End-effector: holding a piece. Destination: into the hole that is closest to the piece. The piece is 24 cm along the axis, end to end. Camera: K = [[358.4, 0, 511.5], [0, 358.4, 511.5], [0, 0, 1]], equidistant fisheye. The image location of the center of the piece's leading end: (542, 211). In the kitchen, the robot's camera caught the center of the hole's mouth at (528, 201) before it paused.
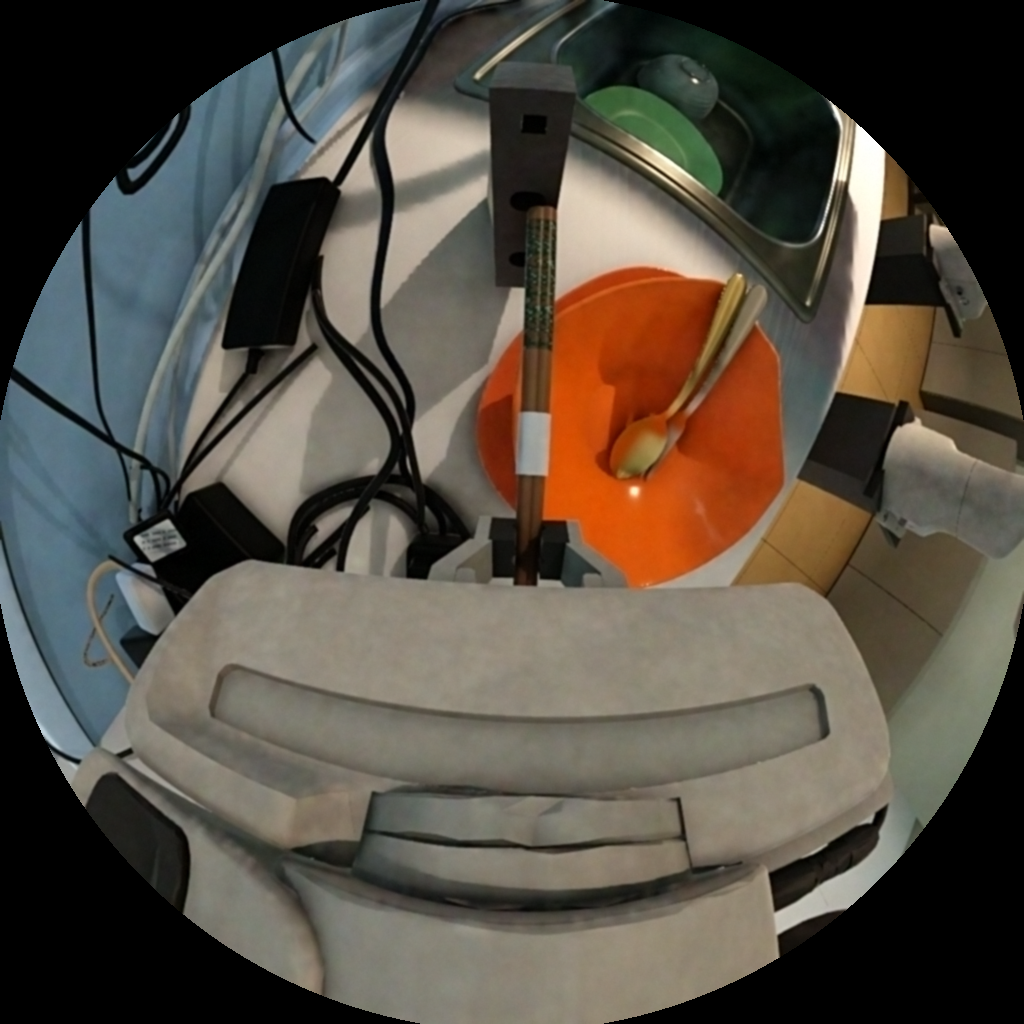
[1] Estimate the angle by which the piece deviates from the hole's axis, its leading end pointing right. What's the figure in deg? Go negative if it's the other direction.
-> 0

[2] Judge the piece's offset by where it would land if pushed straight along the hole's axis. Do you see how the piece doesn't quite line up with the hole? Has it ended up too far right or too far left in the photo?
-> It's ended up too far right.

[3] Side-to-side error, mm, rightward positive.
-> 6.6 mm

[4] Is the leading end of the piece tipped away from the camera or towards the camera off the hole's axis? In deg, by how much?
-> towards, 8°

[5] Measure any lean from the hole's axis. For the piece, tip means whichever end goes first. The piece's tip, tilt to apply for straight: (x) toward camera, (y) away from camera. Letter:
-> y

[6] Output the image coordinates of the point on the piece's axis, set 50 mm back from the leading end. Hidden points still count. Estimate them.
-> (539, 299)

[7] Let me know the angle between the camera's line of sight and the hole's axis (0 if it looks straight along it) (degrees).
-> 38°

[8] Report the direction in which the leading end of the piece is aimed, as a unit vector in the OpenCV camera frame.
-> [0.05, -0.99, -0.10]

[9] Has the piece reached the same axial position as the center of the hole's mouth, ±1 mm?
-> no

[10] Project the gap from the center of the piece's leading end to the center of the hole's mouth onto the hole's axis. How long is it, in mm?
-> 5.4 mm

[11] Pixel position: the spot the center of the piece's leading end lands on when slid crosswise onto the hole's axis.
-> (527, 208)

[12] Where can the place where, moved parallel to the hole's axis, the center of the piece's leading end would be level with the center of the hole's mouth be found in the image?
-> (542, 205)
